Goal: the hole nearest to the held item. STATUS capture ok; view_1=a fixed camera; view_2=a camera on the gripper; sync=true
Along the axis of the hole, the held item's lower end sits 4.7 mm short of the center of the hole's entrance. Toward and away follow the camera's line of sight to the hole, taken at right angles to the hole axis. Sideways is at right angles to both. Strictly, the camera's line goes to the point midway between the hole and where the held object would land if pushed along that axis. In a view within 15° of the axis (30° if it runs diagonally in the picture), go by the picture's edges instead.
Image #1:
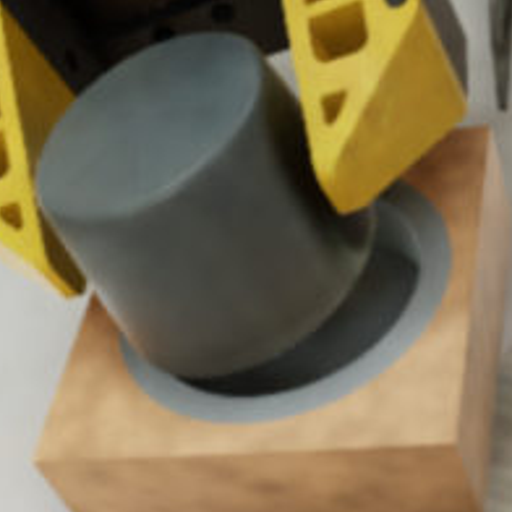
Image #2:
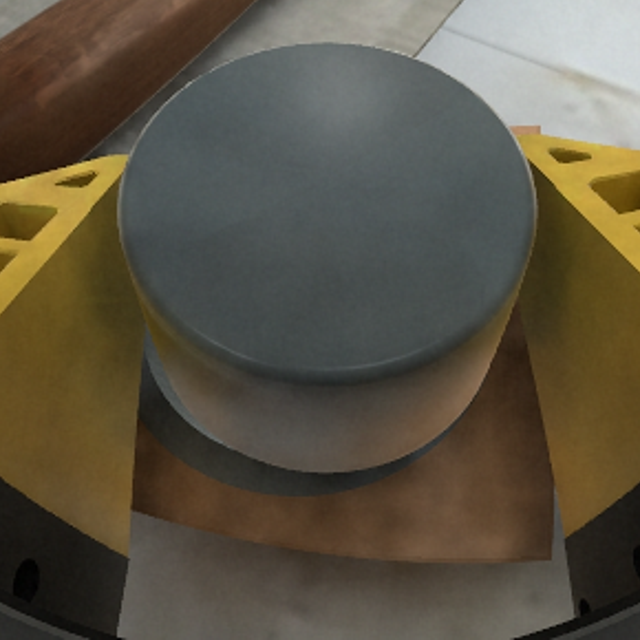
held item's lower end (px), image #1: (246,262)
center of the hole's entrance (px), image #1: (280,283)
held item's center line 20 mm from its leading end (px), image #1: (200,200)
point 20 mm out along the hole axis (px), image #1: (249,215)
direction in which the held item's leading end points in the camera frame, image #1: [0.35, 0.60, 0.72]
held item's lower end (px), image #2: (326,311)
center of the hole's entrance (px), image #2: (296,304)
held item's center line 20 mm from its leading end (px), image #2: (326,263)
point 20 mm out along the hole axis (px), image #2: (273,262)
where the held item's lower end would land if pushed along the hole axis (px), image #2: (329,319)
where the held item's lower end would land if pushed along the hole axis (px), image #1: (253,278)
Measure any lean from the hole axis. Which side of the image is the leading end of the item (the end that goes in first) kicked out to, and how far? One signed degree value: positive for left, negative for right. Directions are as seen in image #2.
9°
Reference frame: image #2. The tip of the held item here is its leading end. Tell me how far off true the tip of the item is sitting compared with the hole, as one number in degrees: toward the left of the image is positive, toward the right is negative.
9°
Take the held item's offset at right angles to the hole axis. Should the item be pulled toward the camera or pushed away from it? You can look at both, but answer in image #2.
pushed
